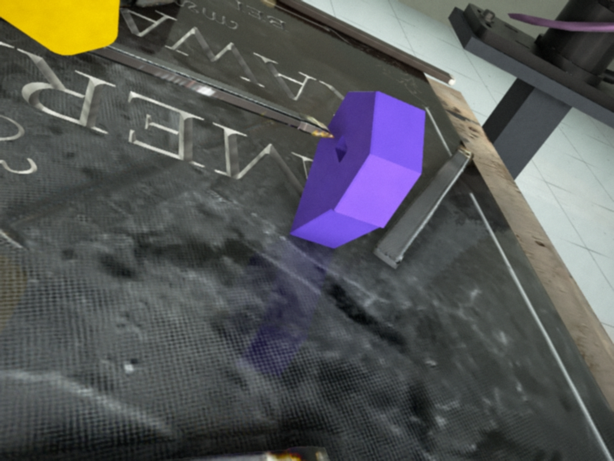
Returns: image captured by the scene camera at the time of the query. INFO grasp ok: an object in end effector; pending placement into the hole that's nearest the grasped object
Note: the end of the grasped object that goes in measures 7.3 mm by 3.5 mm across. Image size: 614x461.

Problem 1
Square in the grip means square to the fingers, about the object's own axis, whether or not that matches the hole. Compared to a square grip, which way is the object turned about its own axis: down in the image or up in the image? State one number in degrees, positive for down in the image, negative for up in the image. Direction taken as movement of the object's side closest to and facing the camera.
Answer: -1

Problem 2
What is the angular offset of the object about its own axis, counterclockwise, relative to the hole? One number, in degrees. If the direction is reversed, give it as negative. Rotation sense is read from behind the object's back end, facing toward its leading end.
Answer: 10

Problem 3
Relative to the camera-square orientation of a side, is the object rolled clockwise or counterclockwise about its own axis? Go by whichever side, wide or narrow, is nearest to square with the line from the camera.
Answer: clockwise

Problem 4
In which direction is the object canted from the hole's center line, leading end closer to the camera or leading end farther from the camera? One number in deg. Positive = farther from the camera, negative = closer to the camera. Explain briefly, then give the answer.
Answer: If it were straight, the object would be seen about 69° from end-on
It's seen about 68° from end-on
Its back end leans 69 - 68 = 1° closer to the camera, so its leading end points farther from the camera
=> 1
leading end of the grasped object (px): (331, 133)
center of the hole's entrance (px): (341, 148)
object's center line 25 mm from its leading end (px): (252, 103)
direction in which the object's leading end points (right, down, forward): [0.88, 0.27, 0.38]
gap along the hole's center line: 4.6 mm
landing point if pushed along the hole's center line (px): (345, 138)
